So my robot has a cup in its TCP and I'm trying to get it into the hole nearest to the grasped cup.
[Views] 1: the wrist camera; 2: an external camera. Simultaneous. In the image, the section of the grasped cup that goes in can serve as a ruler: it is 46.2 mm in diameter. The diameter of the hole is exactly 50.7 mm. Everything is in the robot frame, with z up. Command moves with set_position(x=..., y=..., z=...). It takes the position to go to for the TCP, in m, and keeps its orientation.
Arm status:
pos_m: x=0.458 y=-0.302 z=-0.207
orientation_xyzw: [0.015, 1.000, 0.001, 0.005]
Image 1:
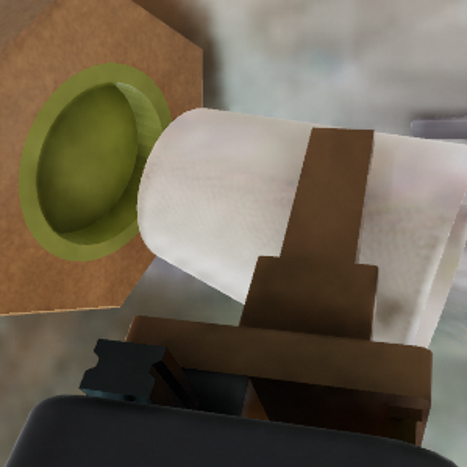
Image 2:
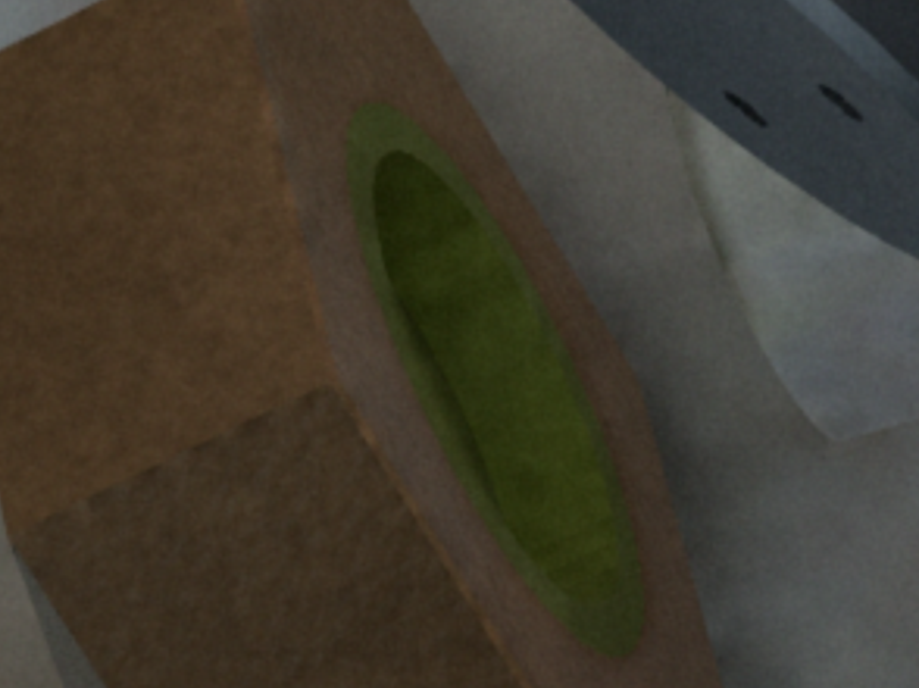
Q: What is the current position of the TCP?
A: x=0.458 y=-0.302 z=-0.207

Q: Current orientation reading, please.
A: [0.015, 1.000, 0.001, 0.005]
